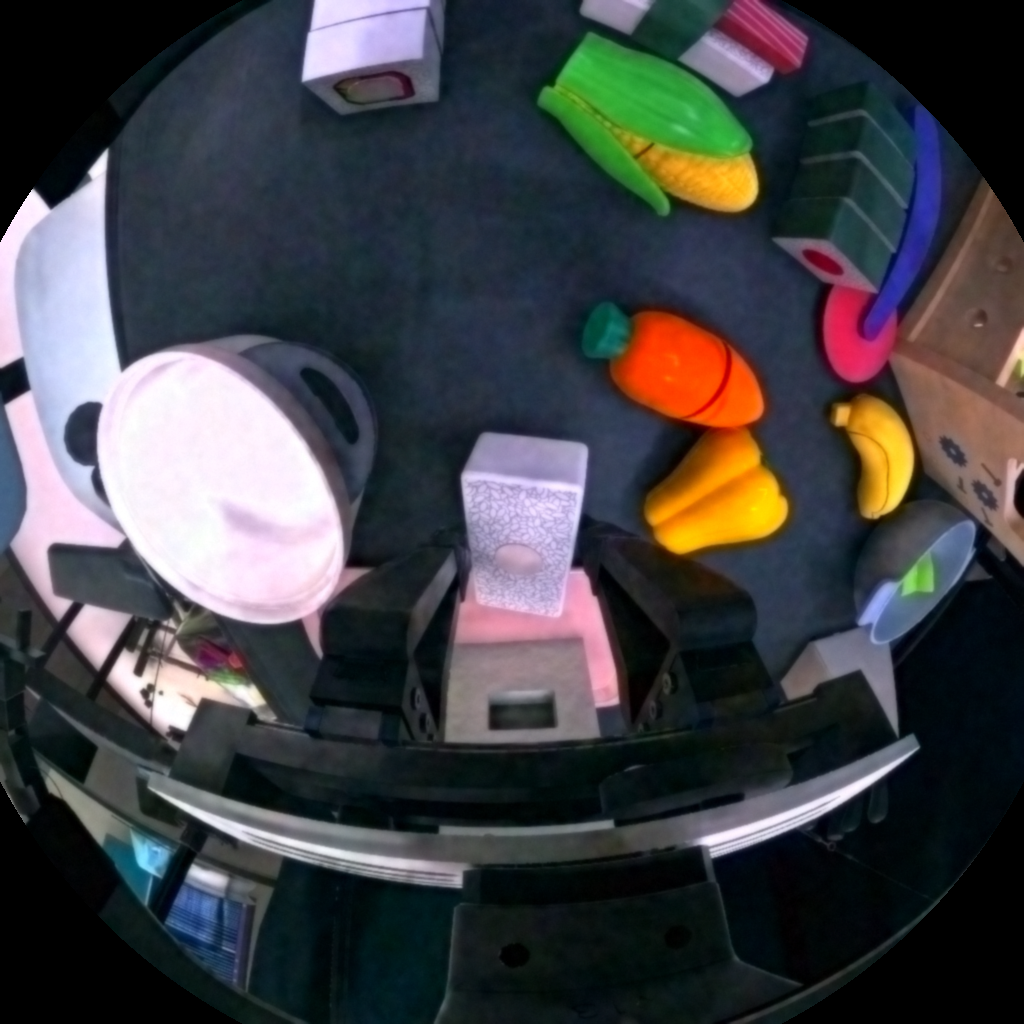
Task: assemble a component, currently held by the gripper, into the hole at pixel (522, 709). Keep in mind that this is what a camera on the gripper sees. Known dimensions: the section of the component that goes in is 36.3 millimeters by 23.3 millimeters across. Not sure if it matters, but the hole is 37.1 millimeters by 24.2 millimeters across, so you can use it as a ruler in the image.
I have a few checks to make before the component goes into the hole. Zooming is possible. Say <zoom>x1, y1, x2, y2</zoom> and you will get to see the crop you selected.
<zoom>280, 370, 730, 820</zoom>
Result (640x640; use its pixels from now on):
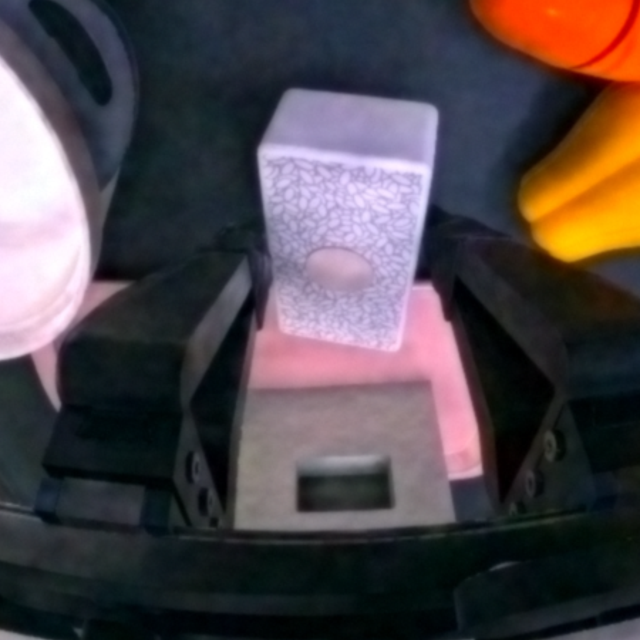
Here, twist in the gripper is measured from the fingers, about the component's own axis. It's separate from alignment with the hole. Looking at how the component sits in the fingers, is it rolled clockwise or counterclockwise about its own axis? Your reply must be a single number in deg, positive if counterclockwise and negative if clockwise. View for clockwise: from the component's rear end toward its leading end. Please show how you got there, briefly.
Across its leading end, its midline runs from (289, 303) to (403, 321)
Square in the fingers, that would run from (287, 313) to (403, 311)
So it's rolled about 13° clockwise
=> -13
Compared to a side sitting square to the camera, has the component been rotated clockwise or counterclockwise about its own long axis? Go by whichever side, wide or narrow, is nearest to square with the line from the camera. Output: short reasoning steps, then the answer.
Across its leading end, its midline runs from (289, 303) to (403, 321)
Square to the camera, that would run from (288, 311) to (403, 313)
So it's rolled about 10° clockwise
=> clockwise
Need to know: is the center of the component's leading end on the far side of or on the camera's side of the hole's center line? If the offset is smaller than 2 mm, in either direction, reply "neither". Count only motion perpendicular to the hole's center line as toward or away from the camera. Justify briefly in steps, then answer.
Leading end at (346, 312), hole at (344, 483)
Gap along the axis ≈ 75.9 mm
Pushed straight in, it lands at (344, 442)
Its miss has a component of 40.5 px away from the camera
Scale that way ≈ 2.17 px/mm
Offset = 40.5 / 2.17 = 18.7 mm
=> far side
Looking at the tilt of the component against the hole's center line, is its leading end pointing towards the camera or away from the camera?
away
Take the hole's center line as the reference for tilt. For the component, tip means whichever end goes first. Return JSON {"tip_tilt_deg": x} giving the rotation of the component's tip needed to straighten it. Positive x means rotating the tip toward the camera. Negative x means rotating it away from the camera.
{"tip_tilt_deg": 10}
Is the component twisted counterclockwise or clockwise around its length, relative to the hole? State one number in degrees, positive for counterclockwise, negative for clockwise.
-13
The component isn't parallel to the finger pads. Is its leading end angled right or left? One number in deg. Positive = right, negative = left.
1
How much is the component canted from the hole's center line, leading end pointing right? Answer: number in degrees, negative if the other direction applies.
0
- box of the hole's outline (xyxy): [295, 454, 396, 512]
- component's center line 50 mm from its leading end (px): (348, 193)
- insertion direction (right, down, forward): [0.01, 0.82, 0.57]
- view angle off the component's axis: 34°
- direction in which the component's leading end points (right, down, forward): [0.01, 0.71, 0.70]
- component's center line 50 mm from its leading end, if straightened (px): (346, 170)
